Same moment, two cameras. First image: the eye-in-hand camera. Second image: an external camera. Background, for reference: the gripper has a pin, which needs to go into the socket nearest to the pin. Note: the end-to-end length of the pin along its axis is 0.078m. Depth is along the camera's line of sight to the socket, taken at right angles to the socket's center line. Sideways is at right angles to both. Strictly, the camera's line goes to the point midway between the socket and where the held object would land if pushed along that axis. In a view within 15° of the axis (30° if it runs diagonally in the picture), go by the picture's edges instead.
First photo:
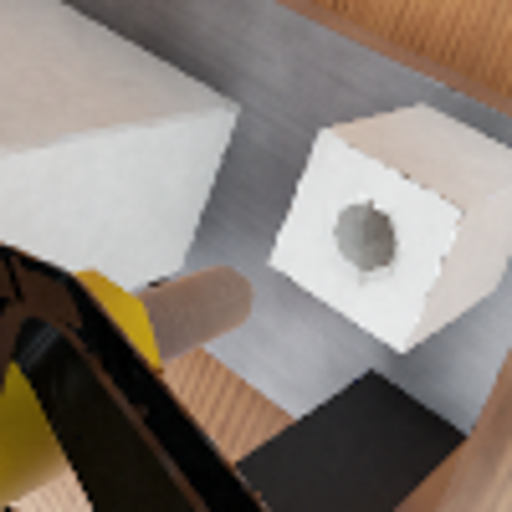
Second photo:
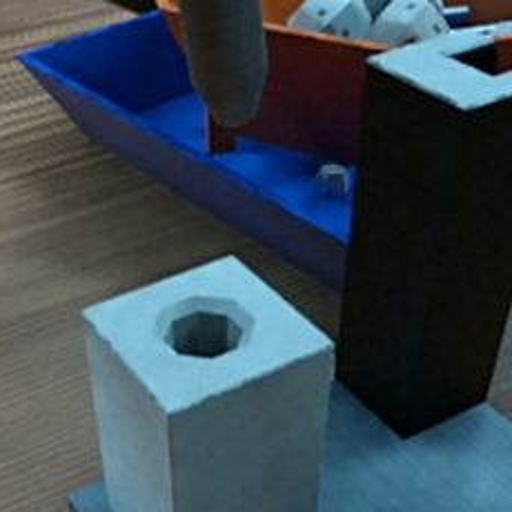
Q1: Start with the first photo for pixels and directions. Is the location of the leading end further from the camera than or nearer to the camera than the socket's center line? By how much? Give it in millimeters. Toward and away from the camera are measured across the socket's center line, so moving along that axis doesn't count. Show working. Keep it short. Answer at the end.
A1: The first photo: leading end at (239,290), socket at (360,238)
The second photo: leading end at (235,119), socket at (203,325)
Let g be the gap along the axis, d the offset away from the first photo's camera, and s the offset downward in the first photo
s ≈ -0.2 mm
In the first photo it looks 17.0 mm out along the axis: 0.47 g + 0.88 d = 17.0
In the second photo it looks 21.8 mm out along the axis: 0.79 g - 0.08 d + 0.61 s = 21.8
Solving: g = 28.2 mm, d = 4.3 mm
Answer: further, 4.3 mm
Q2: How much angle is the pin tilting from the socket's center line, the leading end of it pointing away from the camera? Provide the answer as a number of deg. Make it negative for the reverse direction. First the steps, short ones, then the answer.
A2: Leading end at (239,290)
30 mm back along its center line: (121,340)
If it were straight, that would be at (94,355)
The difference has a component of 28.9 px nearer to the camera
At about 6.98 px/mm, that's 28.9 / 6.98 = 4.1 mm
Its tail end leans asin(4.1 / 30) = 8° that way, so its leading end points further from the camera
Answer: +8
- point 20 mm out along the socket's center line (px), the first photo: (295,267)
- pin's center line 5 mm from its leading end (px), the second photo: (229,73)
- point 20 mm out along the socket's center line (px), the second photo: (199,186)
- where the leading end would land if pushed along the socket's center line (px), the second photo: (235,328)
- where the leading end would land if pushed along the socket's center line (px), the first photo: (337,247)
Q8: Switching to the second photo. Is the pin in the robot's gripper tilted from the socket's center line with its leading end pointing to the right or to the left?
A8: right
